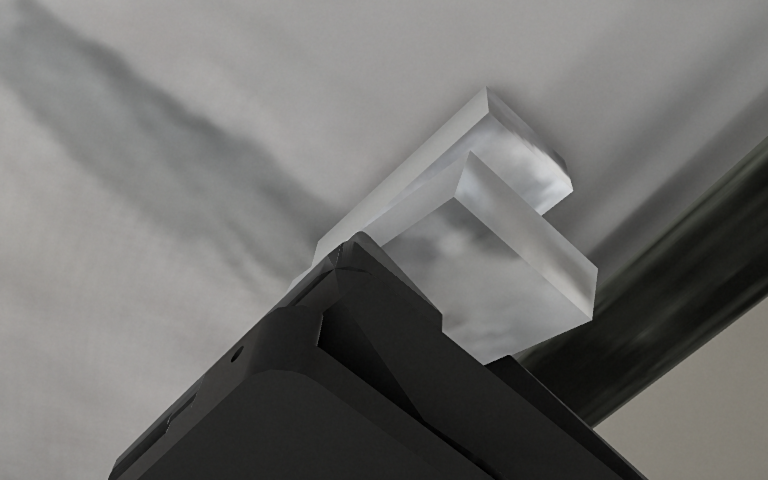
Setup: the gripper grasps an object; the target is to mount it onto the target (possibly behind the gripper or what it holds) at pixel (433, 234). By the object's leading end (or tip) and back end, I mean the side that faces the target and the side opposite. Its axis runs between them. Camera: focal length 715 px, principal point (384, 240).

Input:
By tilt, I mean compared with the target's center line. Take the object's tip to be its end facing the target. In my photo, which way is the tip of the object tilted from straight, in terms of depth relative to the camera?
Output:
Toward the camera
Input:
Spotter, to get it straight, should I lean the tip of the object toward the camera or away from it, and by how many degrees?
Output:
Away from the camera, 9°
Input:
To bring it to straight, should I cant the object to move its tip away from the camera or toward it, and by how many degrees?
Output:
Tip away from the camera, 9°
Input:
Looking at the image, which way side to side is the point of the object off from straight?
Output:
Right
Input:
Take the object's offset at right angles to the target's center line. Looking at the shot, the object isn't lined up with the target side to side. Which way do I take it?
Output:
Right
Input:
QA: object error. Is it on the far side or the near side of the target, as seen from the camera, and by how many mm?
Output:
Near side, 1.8 mm
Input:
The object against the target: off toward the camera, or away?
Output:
toward the camera
